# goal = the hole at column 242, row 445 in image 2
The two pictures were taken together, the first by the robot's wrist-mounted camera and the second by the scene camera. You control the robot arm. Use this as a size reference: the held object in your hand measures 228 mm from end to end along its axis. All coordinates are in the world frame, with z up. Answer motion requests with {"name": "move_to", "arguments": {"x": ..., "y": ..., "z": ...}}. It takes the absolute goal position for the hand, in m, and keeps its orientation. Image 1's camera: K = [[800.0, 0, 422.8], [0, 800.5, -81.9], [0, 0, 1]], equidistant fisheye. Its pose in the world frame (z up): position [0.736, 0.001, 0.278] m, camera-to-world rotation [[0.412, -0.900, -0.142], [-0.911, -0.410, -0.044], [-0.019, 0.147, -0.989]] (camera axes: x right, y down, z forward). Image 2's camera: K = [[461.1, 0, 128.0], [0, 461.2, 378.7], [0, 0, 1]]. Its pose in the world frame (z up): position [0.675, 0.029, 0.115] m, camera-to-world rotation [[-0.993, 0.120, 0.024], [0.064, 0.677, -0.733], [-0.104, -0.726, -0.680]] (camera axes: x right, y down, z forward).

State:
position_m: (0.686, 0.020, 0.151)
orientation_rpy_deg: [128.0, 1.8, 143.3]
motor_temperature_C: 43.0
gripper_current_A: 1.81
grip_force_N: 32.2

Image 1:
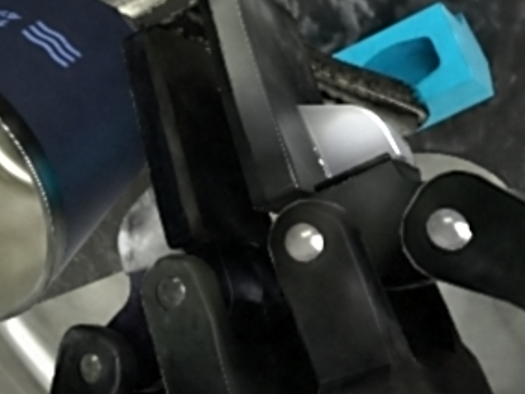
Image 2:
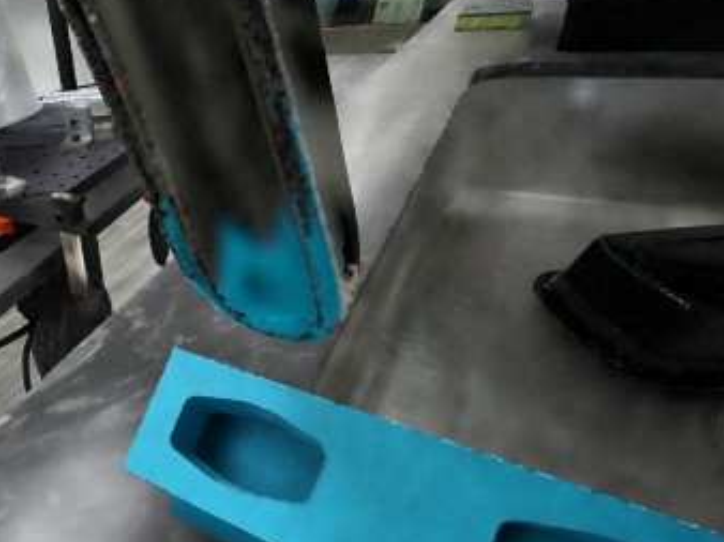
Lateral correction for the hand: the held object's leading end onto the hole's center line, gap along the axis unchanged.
{"name": "move_to", "arguments": {"x": 0.697, "y": 0.033, "z": 0.139}}
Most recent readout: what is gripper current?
1.81 A
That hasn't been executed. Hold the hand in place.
{"name": "move_to", "arguments": {"x": 0.686, "y": 0.020, "z": 0.151}}
